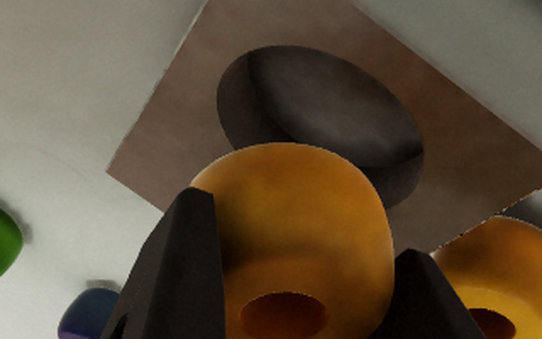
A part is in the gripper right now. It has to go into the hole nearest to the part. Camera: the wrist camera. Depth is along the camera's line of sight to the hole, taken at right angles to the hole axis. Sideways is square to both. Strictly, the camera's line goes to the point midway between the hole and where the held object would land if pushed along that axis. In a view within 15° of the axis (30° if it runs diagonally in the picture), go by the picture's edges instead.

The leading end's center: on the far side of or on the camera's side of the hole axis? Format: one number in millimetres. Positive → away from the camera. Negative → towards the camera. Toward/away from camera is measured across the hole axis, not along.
0
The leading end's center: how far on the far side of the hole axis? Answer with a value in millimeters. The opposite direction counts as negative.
0
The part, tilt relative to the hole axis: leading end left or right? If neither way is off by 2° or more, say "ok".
Left
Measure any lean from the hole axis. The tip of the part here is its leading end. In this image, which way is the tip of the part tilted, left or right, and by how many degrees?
Left, 22.9 degrees
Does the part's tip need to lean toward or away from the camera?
It needs to lean toward the camera.
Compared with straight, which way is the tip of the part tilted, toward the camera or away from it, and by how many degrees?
Away from the camera, 11.8°
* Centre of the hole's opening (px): (316, 136)
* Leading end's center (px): (279, 203)
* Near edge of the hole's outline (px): (356, 65)
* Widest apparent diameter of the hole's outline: 224 px
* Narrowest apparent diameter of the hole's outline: 145 px
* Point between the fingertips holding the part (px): (289, 245)
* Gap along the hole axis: 14 mm
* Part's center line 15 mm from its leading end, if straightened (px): (230, 289)
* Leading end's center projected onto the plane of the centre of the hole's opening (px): (317, 135)
